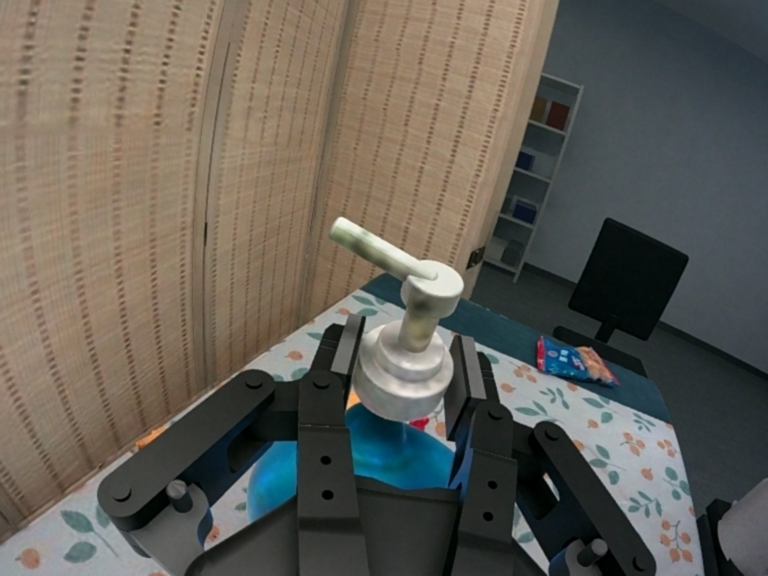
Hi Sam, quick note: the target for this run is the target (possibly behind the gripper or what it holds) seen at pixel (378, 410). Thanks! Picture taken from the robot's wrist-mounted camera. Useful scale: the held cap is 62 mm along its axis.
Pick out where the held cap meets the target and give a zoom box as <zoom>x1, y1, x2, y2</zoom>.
<zoom>310, 290, 500, 480</zoom>
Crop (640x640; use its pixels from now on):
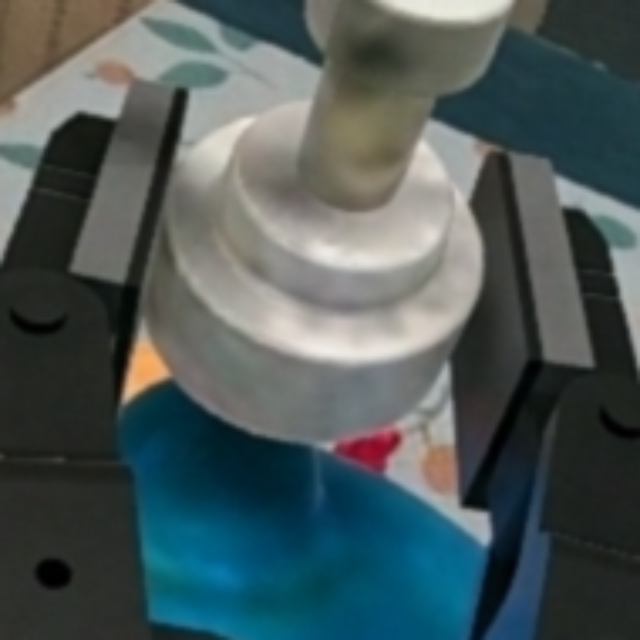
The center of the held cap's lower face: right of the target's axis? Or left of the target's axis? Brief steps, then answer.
Leading end at (295, 315), target at (231, 407)
Gap along the axis ≈ 17.0 mm
Pushed straight on, it lands at (259, 414)
Its miss has a component of 29.4 px right
Scale that way ≈ 8.09 px/mm
Offset = 29.4 / 8.09 = 3.6 mm
Final answer: Right
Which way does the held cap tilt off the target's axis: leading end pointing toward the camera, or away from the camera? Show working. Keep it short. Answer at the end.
Leading end at (295, 315)
30 mm back along its center line: (361, 135)
If it were straight, that would be at (369, 102)
The difference has a component of 29.3 px toward the camera
At about 4.84 px/mm, that's 29.3 / 4.84 = 6.1 mm
Its upper end leans asin(6.1 / 30) = 12° that way, so its leading end points away from the camera
Final answer: Away
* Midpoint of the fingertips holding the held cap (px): (322, 213)
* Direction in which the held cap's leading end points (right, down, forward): [-0.20, 0.77, 0.61]
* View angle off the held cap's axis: 40°
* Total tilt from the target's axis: 12°
